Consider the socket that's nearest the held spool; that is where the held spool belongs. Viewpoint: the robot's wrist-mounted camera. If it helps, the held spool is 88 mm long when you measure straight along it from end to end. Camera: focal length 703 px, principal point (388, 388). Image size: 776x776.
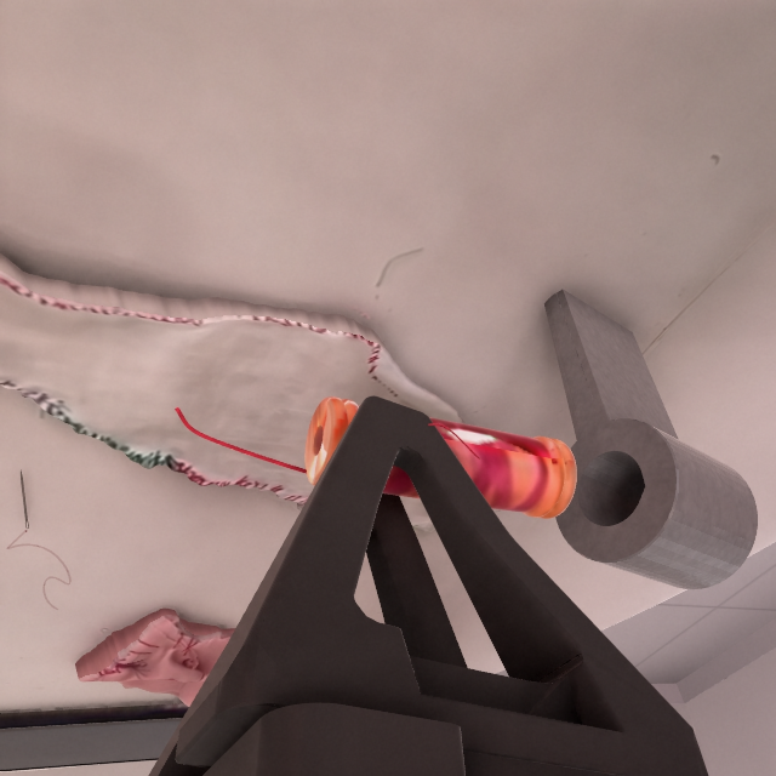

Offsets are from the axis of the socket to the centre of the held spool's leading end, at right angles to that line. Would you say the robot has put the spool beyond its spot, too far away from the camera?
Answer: No

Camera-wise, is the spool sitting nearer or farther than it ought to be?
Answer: nearer

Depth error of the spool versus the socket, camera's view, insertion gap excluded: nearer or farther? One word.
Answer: nearer

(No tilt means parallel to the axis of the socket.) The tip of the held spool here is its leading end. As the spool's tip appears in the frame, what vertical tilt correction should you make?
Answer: Tip tilted down

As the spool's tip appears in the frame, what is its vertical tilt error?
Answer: Tip tilted up

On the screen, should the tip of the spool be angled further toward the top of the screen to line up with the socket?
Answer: No

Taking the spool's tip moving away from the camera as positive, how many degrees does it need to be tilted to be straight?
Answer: 10°

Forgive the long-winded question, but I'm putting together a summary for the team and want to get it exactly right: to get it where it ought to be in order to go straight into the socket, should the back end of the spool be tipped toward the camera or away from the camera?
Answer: Toward

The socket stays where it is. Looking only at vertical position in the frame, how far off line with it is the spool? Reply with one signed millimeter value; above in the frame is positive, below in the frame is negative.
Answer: -3.3 mm
